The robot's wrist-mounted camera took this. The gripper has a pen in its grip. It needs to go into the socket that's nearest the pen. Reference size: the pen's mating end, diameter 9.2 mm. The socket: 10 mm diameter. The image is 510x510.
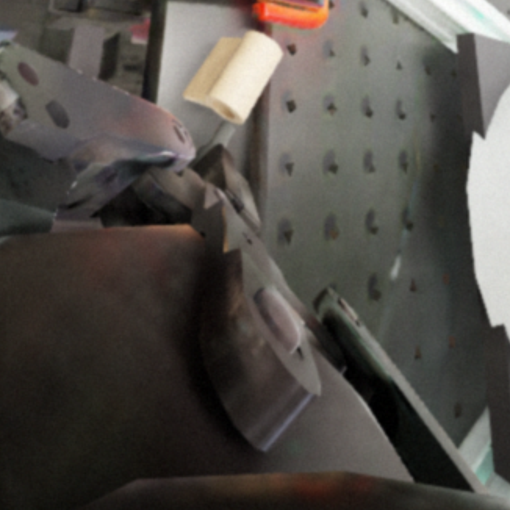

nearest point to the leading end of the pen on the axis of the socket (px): (218, 117)
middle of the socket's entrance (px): (223, 110)
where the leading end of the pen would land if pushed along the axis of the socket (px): (232, 117)
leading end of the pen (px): (227, 125)
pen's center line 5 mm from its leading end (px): (221, 136)
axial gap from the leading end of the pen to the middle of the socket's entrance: 3.4 mm
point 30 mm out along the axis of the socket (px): (178, 184)
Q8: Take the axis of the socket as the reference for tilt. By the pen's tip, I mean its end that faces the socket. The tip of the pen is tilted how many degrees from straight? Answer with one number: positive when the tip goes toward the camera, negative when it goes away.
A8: -6°
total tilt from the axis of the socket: 6°
